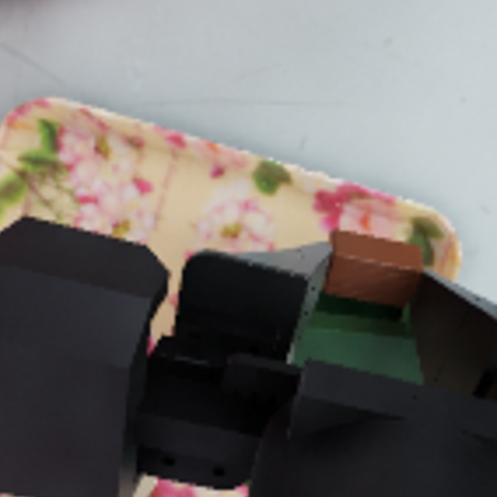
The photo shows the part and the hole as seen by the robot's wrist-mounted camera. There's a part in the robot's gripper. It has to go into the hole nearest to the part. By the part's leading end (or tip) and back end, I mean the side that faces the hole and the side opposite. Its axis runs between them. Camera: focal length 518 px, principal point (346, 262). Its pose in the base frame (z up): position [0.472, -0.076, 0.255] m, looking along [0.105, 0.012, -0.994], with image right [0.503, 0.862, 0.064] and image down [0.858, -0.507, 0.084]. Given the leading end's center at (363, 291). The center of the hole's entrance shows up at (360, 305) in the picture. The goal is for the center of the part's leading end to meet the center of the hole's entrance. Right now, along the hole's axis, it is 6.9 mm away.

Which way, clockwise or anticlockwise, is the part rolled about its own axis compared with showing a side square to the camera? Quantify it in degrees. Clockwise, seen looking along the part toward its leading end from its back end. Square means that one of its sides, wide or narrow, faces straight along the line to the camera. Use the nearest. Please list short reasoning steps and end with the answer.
Across its leading end, its midline runs from (318, 282) to (406, 299)
Square to the camera, that would run from (320, 275) to (406, 307)
So it's rolled about 16° anticlockwise
Final answer: Anticlockwise, 16°
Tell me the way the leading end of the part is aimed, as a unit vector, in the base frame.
[0.59, -0.61, -0.53]
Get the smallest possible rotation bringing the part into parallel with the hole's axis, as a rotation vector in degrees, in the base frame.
[-4, -10, 7]
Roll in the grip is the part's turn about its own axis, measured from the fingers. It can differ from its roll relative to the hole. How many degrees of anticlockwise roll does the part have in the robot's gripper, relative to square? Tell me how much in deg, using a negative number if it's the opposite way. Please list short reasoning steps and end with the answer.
Across its leading end, its midline runs from (318, 282) to (406, 299)
Square in the fingers, that would run from (318, 280) to (406, 302)
So it's rolled about 6° anticlockwise
Final answer: 6
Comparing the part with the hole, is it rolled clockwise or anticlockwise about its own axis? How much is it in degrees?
Anticlockwise, 4°
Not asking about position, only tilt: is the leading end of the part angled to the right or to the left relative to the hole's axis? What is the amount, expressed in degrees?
Left, 8°
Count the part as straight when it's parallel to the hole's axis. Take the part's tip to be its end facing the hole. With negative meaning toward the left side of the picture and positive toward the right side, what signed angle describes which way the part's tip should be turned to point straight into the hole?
+8°
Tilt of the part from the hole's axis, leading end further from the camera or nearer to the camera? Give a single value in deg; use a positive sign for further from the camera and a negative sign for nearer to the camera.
9
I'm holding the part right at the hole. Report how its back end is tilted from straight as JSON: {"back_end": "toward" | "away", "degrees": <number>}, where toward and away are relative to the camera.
{"back_end": "toward", "degrees": 9}
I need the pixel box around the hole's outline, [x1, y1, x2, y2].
[314, 290, 405, 321]
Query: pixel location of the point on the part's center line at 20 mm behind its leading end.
(378, 250)
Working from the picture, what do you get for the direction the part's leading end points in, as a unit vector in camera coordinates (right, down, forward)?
[-0.26, 0.77, 0.58]
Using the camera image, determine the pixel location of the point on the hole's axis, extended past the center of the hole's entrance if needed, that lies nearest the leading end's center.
(363, 290)
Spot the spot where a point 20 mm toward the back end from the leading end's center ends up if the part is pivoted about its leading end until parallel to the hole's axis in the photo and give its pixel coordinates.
(371, 244)
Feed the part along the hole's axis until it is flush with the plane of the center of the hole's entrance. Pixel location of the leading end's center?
(360, 306)
